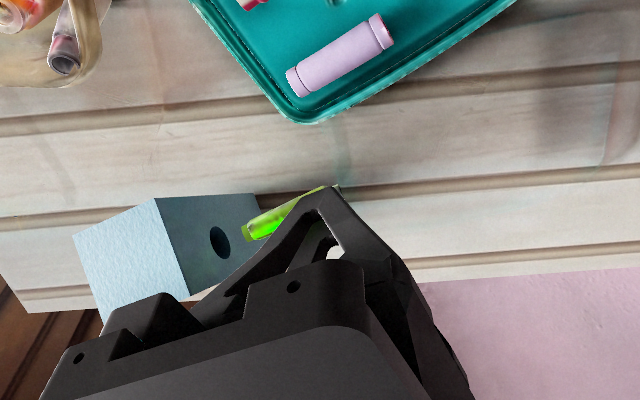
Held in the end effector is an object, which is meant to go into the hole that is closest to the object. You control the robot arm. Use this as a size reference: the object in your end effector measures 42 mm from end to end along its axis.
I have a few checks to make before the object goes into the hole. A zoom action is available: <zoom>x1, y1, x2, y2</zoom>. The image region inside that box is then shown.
<zoom>170, 150, 320, 300</zoom>
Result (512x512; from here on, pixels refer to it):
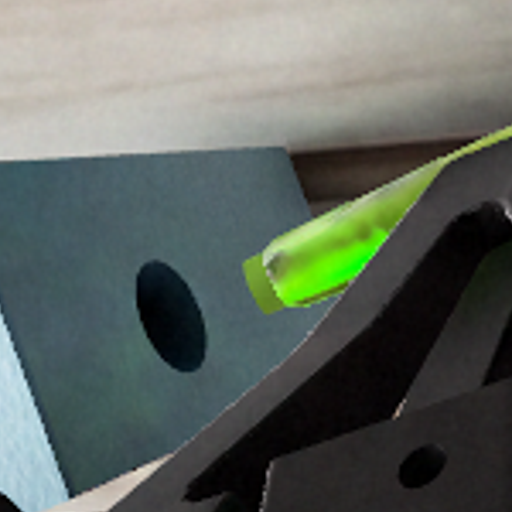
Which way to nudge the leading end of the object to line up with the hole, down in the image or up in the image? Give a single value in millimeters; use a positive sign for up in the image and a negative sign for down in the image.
0.6
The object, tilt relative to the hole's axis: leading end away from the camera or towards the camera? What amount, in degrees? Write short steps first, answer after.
If it were straight, the object would be seen about 65° from end-on
It's seen about 75° from end-on
Its rear end leans 75 - 65 = 10° away from the camera, so its leading end points towards the camera
=> Towards, 10°
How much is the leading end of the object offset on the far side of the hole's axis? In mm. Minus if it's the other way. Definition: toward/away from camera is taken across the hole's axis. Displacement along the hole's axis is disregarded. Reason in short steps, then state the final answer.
Leading end at (255, 287), hole at (172, 316)
Gap along the axis ≈ 14.8 mm
Pushed straight in, it lands at (150, 330)
Its miss has a component of 25.3 px towards the camera
Scale that way ≈ 3.99 px/mm
Offset = 25.3 / 3.99 = 6.3 mm
=> -6.3
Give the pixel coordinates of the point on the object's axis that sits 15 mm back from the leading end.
(371, 238)
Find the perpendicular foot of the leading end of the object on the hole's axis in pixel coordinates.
(274, 274)
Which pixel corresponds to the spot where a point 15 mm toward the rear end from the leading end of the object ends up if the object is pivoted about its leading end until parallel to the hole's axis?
(367, 242)
